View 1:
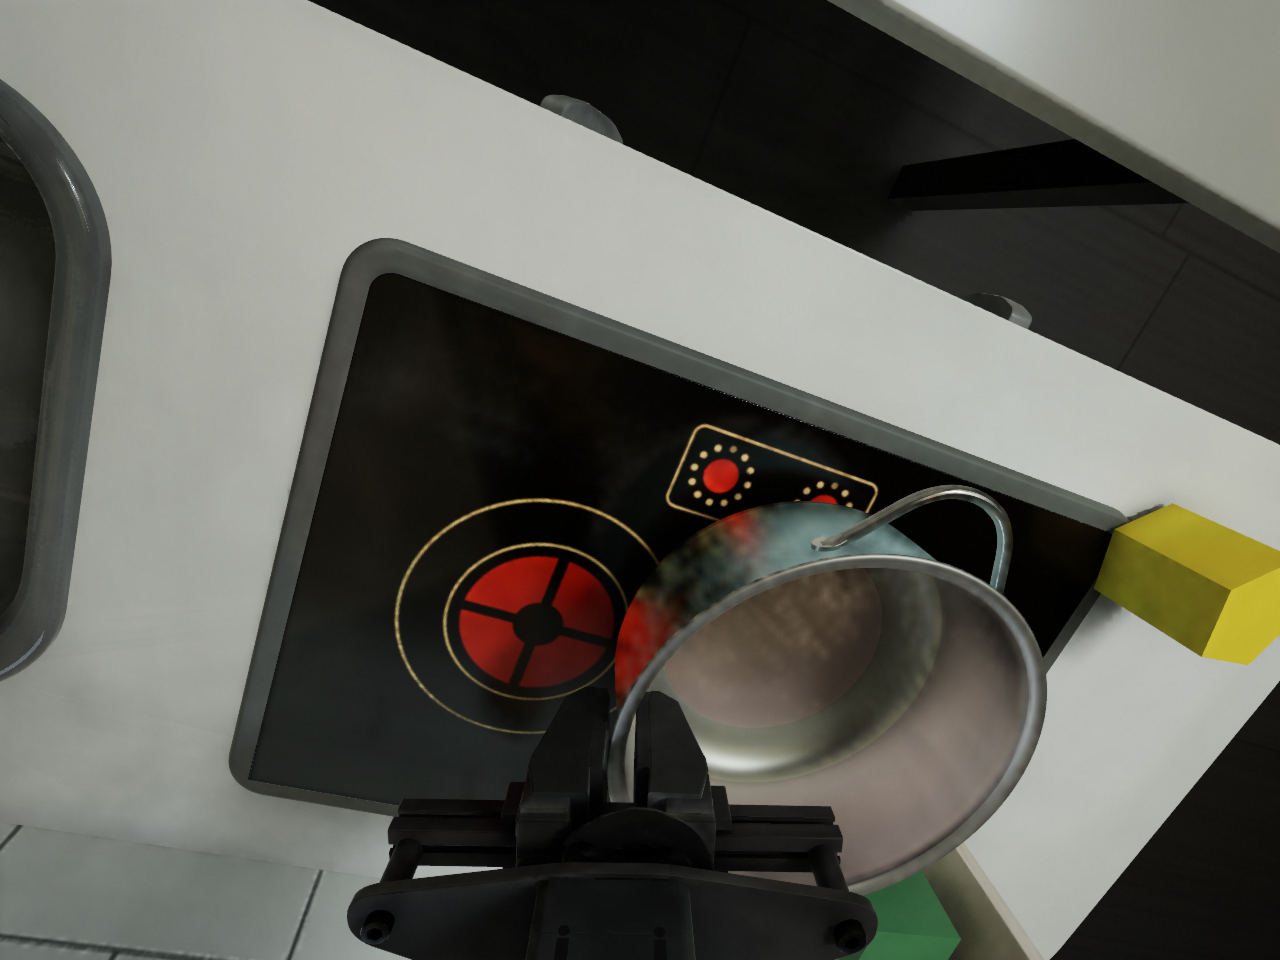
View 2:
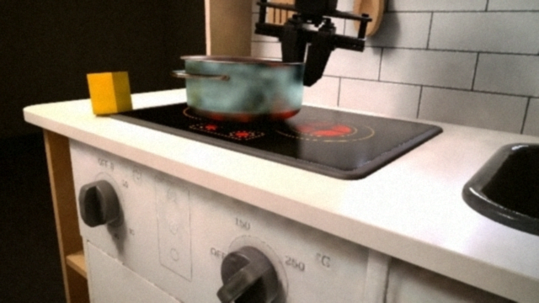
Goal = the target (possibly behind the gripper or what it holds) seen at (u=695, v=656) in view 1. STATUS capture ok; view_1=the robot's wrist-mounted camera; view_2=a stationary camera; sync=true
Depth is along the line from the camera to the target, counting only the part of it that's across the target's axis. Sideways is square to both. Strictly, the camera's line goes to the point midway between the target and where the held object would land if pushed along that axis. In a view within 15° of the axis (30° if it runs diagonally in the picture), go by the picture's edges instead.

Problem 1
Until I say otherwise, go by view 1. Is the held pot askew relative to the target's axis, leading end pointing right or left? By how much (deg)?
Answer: Right, 1°
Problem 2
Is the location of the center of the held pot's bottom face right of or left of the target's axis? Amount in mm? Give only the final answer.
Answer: Right, 27.2 mm
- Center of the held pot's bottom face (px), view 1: (773, 638)
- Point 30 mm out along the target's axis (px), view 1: (715, 715)
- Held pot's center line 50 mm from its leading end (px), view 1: (828, 746)
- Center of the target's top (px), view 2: (272, 119)
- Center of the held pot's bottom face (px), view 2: (244, 113)
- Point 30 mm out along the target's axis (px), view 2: (272, 89)
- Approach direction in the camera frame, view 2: [-0.03, 0.96, 0.28]
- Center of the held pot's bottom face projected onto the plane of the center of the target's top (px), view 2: (244, 119)
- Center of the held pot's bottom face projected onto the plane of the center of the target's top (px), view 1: (768, 628)
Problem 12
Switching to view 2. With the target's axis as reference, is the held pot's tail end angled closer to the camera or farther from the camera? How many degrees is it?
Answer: Farther, 1°
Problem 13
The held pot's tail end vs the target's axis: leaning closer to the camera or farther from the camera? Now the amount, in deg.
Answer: Farther, 1°
